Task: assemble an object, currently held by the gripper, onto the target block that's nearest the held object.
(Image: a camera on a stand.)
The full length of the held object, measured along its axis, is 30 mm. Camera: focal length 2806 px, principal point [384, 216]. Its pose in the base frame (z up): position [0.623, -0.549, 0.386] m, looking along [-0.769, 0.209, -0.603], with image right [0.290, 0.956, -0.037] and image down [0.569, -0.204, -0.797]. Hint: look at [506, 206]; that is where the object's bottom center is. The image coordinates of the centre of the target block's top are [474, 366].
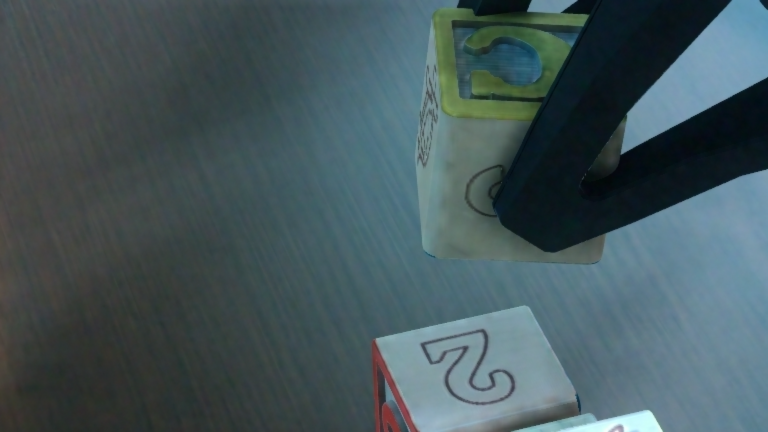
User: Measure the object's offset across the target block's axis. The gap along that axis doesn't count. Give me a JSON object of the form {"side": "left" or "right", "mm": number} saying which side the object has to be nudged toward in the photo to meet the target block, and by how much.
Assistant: {"side": "left", "mm": 6.1}
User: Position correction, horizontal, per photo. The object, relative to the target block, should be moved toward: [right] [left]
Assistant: Left
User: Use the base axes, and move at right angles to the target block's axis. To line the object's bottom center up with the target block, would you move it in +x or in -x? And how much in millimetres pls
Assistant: -x, 7.8 mm
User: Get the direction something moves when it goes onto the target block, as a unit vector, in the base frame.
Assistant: [0.00, 0.00, -1.00]
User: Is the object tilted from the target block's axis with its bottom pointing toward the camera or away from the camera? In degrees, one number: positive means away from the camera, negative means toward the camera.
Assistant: 1
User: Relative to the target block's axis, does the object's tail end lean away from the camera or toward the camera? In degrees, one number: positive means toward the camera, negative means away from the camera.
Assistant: 1
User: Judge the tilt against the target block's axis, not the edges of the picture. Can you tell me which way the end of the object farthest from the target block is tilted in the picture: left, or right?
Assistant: Right
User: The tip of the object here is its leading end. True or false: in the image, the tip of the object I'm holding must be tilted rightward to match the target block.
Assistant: True
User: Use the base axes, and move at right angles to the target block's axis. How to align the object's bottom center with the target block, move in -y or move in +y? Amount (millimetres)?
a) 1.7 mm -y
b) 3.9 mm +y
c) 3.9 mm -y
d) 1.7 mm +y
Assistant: c
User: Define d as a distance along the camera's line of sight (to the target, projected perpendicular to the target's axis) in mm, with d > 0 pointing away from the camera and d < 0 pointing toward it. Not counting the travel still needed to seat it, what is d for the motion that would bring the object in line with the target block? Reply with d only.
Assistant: 6.2
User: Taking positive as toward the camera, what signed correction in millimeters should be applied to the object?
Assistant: -6.2 mm
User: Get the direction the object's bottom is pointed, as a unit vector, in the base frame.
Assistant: [-0.06, -0.11, -0.99]
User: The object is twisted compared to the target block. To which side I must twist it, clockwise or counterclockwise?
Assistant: Counterclockwise
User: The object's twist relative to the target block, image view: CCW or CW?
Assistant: CW
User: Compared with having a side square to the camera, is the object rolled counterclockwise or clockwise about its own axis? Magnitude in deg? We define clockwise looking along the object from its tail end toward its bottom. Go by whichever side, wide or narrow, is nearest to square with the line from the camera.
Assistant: counterclockwise, 10°
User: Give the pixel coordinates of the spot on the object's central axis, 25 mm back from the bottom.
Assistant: [524, 87]
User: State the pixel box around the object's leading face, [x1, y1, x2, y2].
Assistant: [413, 148, 603, 267]
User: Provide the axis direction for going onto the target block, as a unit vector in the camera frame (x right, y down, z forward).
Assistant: [0.04, 0.80, 0.60]
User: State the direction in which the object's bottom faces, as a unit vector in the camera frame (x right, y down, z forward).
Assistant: [-0.09, 0.78, 0.62]
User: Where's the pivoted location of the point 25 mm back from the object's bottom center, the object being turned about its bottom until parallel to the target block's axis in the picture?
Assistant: [504, 84]
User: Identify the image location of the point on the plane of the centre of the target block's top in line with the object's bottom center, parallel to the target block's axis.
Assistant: [509, 388]
